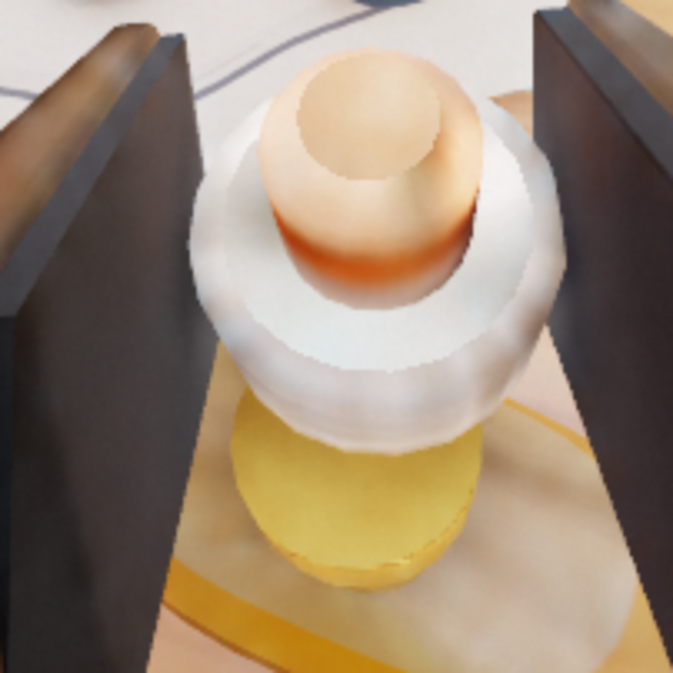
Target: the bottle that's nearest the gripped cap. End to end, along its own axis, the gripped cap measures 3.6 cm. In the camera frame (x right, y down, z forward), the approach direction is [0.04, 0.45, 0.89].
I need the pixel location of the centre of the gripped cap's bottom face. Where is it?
(382, 295)

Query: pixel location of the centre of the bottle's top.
(356, 436)

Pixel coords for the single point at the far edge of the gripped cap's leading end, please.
(359, 154)

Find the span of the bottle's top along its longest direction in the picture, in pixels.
255 px

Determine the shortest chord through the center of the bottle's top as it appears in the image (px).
245 px

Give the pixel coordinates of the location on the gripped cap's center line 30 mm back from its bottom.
(372, 158)

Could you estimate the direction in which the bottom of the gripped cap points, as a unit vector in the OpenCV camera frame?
[0.02, 0.38, 0.92]

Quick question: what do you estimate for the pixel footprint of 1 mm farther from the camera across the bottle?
9.9

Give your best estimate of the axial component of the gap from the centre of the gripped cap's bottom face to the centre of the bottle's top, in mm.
7.5 mm

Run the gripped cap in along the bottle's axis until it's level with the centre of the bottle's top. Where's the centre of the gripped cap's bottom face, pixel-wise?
(385, 323)

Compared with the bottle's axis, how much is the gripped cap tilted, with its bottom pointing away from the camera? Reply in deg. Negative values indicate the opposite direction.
4

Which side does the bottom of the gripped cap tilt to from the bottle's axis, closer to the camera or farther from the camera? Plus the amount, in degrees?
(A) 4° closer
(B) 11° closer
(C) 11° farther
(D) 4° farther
D

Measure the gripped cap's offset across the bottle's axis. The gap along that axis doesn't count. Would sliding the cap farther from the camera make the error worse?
Yes

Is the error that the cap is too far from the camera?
Yes

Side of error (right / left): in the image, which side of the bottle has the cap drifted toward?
Right
